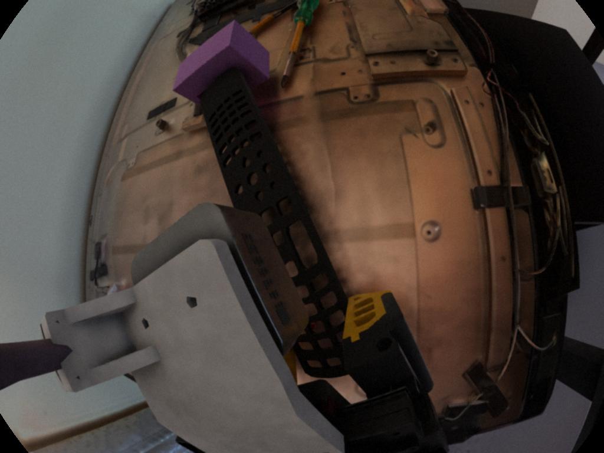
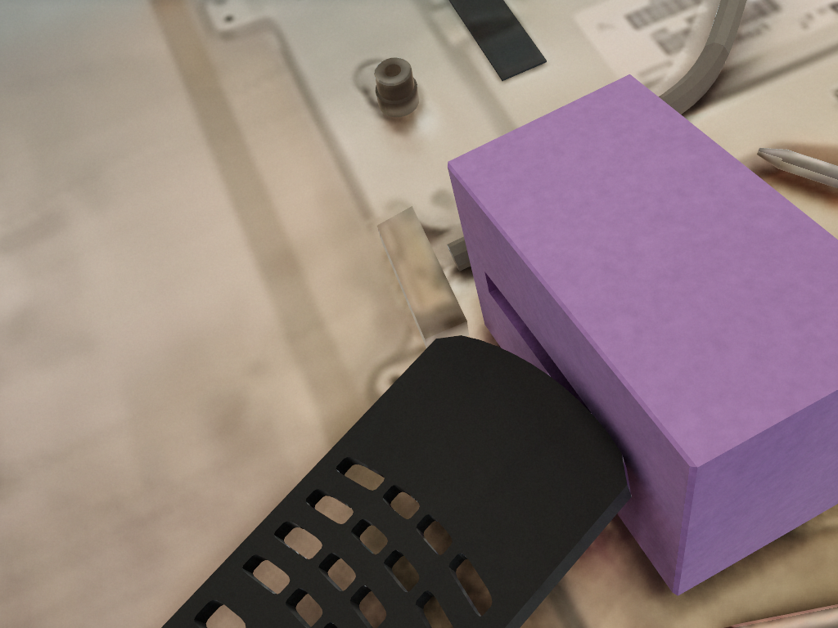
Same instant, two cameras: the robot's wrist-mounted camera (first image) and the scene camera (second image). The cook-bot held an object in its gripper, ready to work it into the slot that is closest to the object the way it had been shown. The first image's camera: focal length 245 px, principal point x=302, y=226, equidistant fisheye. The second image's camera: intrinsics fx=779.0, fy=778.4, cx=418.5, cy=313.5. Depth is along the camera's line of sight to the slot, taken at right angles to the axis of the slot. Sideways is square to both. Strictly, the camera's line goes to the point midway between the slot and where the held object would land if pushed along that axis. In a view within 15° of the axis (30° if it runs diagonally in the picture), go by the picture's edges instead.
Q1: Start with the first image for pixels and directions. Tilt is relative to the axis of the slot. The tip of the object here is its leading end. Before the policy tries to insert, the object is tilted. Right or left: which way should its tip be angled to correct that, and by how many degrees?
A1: Right, 17.8 degrees
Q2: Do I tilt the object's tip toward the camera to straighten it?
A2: Yes.
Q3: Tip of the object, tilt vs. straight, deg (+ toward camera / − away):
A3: -8.2°
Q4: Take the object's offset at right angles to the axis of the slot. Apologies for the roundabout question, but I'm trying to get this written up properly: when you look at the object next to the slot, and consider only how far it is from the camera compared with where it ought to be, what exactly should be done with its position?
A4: Move it farther from the camera
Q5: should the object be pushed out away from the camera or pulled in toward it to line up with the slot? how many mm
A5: pushed out away from the camera, 10.9 mm
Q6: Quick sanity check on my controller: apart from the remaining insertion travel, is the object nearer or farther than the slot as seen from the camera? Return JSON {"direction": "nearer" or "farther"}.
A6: {"direction": "nearer"}
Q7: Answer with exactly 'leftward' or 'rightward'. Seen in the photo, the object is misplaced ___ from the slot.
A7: rightward
